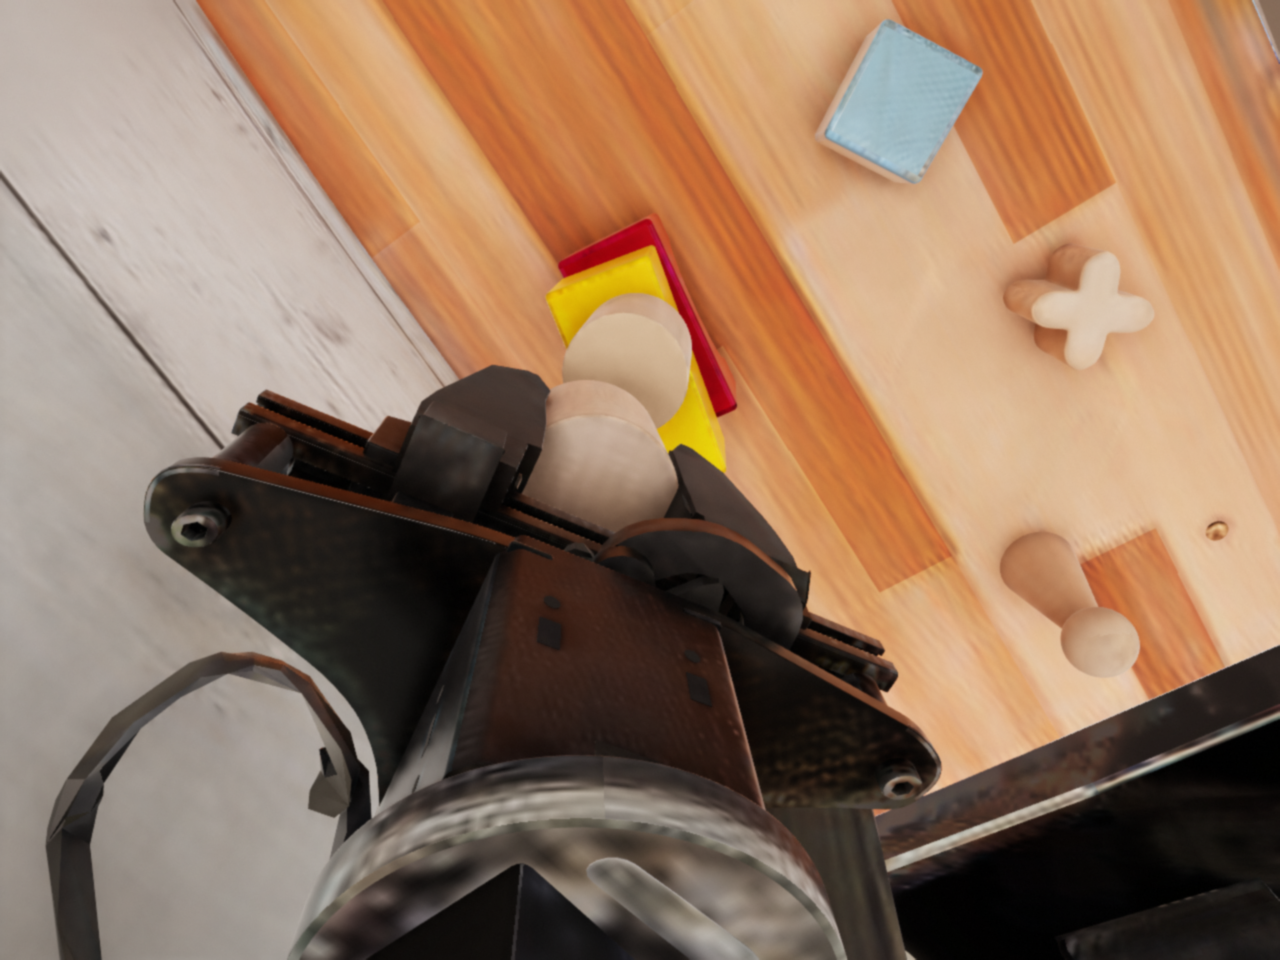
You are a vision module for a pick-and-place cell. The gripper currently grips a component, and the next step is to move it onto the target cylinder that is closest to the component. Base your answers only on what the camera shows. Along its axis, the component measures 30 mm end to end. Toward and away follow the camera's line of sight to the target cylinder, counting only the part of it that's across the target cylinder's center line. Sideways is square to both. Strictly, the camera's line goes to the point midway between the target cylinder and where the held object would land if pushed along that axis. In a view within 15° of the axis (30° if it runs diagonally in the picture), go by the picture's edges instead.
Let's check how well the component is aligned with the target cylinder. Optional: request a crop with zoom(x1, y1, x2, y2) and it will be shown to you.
zoom(470, 170, 850, 550)
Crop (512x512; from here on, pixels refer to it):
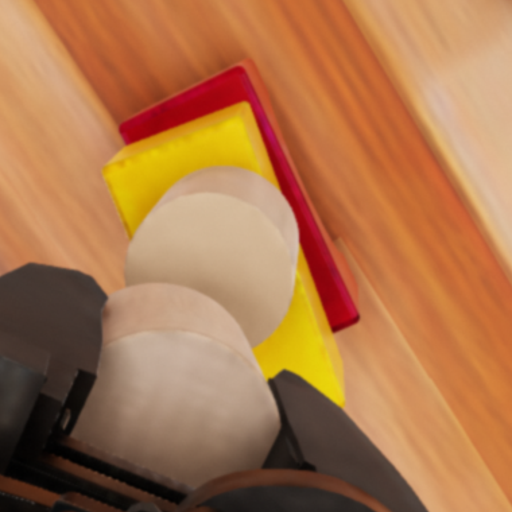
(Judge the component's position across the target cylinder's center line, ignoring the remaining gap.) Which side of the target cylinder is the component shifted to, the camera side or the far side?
The far side, 10.7 mm.
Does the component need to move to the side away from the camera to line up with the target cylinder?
No
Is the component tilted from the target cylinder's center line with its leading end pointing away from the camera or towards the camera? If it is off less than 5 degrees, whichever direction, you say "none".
away
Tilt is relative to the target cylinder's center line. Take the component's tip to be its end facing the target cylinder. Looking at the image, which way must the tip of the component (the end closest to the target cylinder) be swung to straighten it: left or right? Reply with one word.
right
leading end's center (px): (156, 378)
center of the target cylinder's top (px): (208, 278)
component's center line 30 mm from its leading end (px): (165, 445)
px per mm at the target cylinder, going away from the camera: 5.9
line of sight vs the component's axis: 16 degrees
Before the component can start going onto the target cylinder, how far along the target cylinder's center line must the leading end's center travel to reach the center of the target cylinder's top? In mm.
Unclear when looking along the axis: probably 9 to 28 mm. A look from the side would settle it.
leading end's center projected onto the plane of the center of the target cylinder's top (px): (177, 332)
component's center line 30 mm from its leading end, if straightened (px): (121, 457)
